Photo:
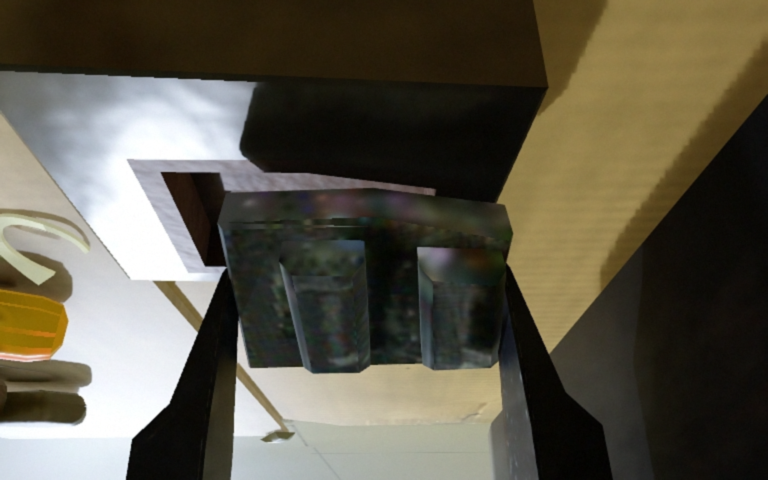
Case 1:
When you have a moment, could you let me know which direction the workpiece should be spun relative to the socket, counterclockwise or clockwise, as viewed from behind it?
Clockwise
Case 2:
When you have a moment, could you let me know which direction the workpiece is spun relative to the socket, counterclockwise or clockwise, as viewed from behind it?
Counterclockwise
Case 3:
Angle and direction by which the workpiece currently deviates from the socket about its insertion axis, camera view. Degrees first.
2° counterclockwise
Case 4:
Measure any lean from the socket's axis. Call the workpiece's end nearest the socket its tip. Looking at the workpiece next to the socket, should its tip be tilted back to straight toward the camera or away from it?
Its tip should be tilted back toward the camera.
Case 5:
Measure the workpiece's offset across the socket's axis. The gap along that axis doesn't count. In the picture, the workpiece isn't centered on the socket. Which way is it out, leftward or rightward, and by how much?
Rightward, 13.7 mm
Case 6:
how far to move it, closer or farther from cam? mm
farther, 3.3 mm
